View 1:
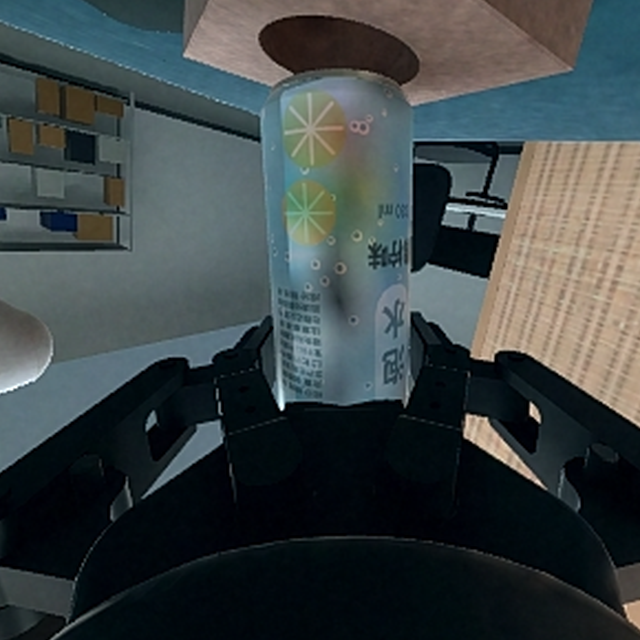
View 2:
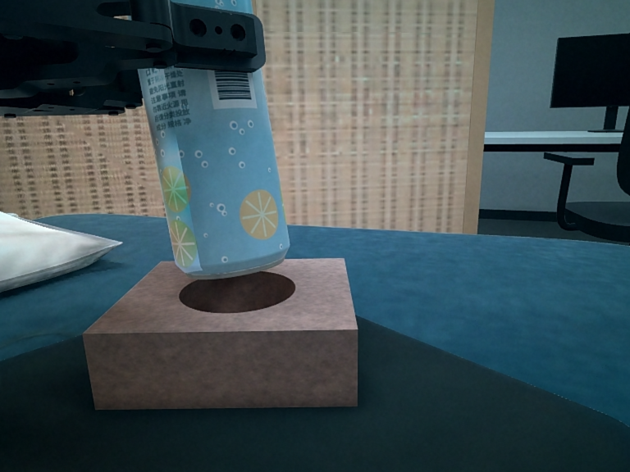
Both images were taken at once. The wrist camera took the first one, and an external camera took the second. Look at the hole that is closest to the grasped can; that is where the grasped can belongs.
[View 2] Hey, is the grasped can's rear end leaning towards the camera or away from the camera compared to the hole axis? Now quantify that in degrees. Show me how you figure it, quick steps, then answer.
If it were straight, the grasped can would be seen about 72° from end-on
It's seen about 80° from end-on
Its rear end leans 80 - 72 = 8° away from the camera, so its leading end points towards the camera
Final answer: away, 8 deg
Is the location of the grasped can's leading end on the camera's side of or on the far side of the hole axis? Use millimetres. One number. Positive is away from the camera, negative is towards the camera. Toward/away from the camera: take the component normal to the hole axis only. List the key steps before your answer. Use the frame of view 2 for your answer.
View 2: leading end at (236, 267), hole at (238, 289)
View 1: leading end at (336, 96), hole at (340, 60)
Let g be the gap along the axis, d the offset away from view 2's camera, and s the offset to the right in view 2
s ≈ -0.3 mm
In view 2 it looks 11.0 mm out along the axis: 0.93 g + 0.36 d = 11.0
In view 1 it looks 0.4 mm across the axis (right is positive): 0.96 d - 0.29 s = 0.4
Solving: g = 11.7 mm, d = 0.3 mm
Final answer: 0.3
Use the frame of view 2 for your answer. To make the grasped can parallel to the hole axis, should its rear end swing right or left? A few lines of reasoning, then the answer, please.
Leading end at (236, 267)
50 mm back along its center line: (219, 166)
If it were straight, that would be at (229, 165)
The difference has a component of 9.8 px left
At about 2.15 px/mm, that's 9.8 / 2.15 = 4.6 mm
Its rear end leans asin(4.6 / 50) = 5° that way, so its leading end points right
Final answer: right
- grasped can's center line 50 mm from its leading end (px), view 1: (338, 234)
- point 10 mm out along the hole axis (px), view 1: (335, 91)
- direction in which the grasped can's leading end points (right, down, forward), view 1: [-0.01, -0.98, -0.19]
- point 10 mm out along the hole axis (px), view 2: (237, 270)
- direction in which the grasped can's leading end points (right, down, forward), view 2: [0.14, 0.98, 0.14]
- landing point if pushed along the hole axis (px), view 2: (237, 289)
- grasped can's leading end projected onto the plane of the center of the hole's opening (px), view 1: (341, 60)
